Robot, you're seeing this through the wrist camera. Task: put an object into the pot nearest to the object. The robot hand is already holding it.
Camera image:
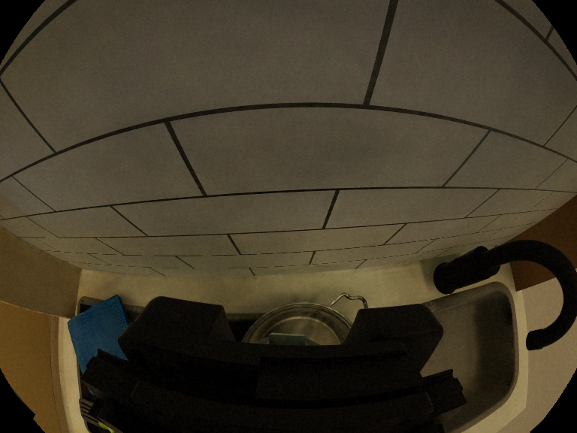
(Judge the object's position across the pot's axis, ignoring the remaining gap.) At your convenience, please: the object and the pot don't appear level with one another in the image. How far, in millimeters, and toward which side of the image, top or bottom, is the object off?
Toward the top, 13.5 mm
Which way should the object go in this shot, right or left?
It should go right.
